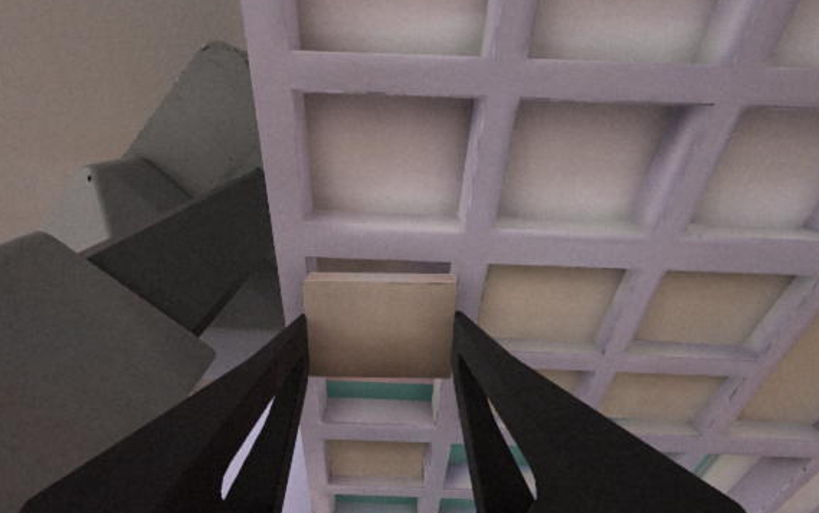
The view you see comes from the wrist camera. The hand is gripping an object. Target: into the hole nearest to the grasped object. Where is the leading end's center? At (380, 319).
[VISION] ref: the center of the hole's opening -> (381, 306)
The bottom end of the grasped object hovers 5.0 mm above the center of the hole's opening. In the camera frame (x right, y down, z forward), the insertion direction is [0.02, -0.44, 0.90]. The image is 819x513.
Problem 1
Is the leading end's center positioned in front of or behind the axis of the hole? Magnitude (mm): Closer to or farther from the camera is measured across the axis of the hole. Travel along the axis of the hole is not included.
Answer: Behind, 2.5 mm
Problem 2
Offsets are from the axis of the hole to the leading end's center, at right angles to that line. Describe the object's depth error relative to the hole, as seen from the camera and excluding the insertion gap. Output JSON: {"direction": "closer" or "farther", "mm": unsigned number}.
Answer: {"direction": "farther", "mm": 2.5}
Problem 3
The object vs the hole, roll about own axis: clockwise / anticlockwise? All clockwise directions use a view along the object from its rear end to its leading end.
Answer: Anticlockwise
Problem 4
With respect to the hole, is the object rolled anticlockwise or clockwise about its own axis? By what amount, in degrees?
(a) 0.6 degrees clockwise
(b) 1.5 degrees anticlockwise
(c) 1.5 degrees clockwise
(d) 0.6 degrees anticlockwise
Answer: b
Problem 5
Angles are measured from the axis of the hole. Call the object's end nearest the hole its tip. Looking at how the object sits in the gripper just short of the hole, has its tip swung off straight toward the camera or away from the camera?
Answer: Its tip has swung 11.2° away from the camera.
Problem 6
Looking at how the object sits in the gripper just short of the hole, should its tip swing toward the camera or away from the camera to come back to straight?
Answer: Its tip should swing 11.2° toward the camera.
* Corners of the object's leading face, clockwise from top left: (309, 272), (452, 273), (446, 363), (315, 361)
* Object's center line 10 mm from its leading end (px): (379, 332)
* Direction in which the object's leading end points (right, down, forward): [0.01, -0.26, 0.97]
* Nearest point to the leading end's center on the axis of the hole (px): (381, 314)
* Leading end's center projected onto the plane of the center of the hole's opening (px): (381, 311)
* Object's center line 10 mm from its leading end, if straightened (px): (379, 337)
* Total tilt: 11.2 degrees
